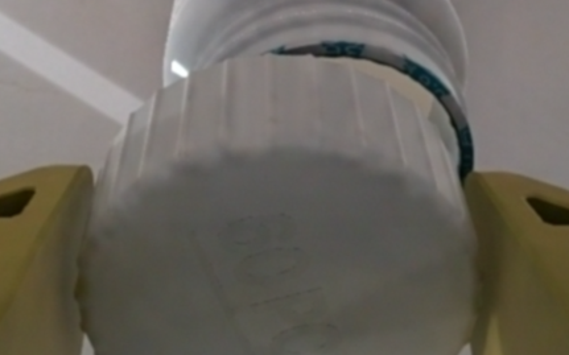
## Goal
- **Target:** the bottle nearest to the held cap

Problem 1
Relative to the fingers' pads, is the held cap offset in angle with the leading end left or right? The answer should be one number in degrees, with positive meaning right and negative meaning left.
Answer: -0.5

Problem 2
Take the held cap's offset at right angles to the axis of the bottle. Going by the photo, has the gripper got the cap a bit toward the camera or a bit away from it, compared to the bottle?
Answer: A bit away from the camera, 1 mm.

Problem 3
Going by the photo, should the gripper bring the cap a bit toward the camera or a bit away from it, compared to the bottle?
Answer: A bit toward the camera, 1 mm.

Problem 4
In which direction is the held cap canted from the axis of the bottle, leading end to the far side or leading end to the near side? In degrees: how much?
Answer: 1.0 degrees to the near side

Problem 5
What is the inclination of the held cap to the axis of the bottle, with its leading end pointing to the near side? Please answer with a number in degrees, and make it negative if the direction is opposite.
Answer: 1.0

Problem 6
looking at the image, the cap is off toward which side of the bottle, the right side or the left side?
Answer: the left side

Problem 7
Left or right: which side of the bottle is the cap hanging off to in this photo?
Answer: left
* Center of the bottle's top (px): (328, 172)
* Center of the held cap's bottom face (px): (277, 205)
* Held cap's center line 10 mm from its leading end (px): (279, 270)
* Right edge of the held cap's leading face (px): (457, 191)
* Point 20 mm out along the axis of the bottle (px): (345, 303)
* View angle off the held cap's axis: 41.5 degrees
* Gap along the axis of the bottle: 0.003 m
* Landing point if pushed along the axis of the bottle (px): (276, 186)
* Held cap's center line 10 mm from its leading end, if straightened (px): (280, 268)
